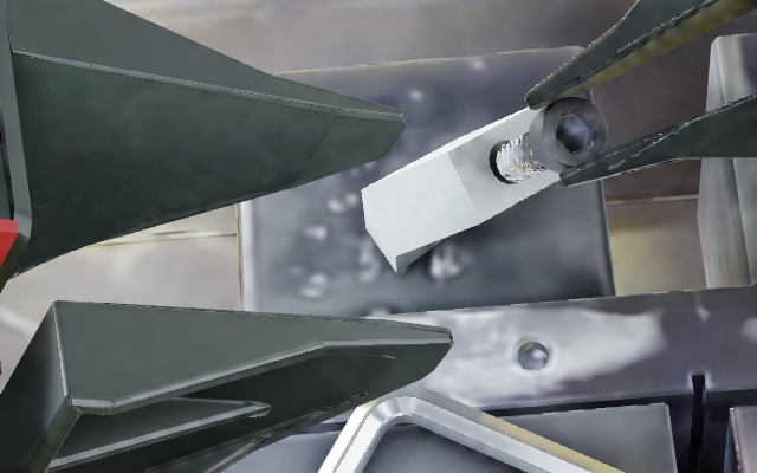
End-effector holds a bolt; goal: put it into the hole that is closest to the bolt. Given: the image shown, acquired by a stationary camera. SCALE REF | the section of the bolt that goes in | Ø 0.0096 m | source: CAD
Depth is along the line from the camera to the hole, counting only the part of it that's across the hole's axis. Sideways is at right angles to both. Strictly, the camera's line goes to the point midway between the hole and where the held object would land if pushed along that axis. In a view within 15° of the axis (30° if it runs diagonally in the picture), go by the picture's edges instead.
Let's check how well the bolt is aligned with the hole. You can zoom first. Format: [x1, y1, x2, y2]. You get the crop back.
[420, 100, 620, 300]
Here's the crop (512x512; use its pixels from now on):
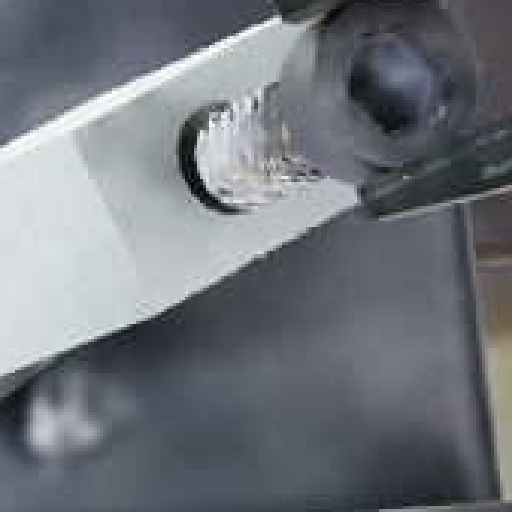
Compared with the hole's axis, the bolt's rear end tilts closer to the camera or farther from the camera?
closer
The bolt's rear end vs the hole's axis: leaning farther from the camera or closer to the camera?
closer
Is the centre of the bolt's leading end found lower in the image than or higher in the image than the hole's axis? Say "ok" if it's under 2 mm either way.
ok
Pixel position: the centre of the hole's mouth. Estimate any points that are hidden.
[227, 157]
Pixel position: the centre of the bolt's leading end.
[243, 157]
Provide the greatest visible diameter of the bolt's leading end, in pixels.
107
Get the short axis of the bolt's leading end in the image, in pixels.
99
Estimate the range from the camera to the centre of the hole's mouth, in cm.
65.9 cm
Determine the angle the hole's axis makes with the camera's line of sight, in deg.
32.9
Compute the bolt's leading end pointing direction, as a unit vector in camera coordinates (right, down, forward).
[-0.25, 0.12, 0.96]
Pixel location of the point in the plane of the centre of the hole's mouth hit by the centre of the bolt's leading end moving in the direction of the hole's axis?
[230, 163]
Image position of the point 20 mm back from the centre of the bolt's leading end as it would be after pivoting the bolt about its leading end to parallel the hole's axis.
[356, 110]
